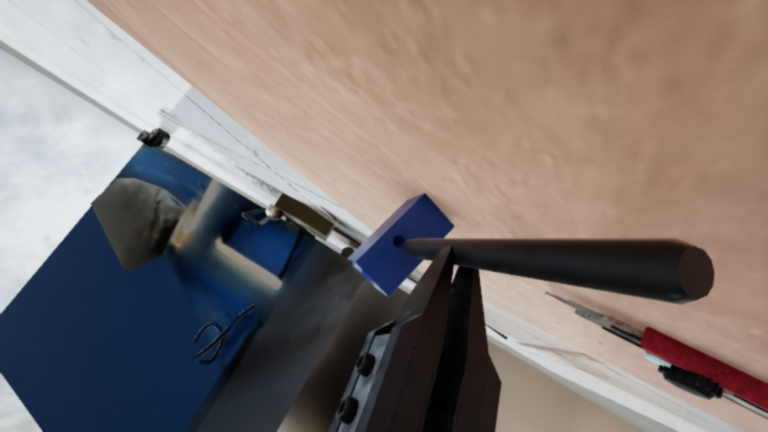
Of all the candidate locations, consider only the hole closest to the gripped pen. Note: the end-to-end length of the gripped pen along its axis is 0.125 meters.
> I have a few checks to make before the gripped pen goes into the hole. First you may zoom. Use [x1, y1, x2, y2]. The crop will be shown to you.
[350, 200, 450, 300]
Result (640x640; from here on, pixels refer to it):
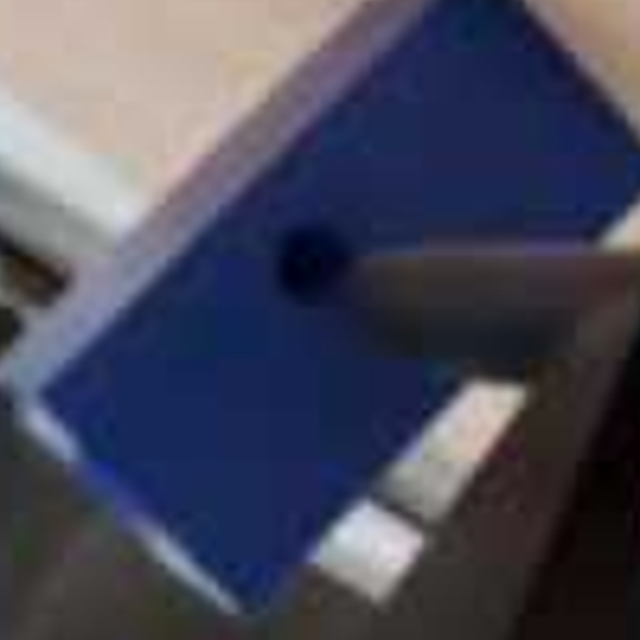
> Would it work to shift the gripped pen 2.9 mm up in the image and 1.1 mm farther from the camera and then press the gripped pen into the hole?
Yes. It's already straight, so go ahead.
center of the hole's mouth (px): (314, 266)
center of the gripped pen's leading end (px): (327, 300)
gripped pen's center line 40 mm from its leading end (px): (523, 316)
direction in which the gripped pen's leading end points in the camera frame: [-0.26, 0.07, 0.96]
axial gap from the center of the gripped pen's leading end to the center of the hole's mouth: 7.5 mm
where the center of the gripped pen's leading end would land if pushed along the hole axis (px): (301, 298)
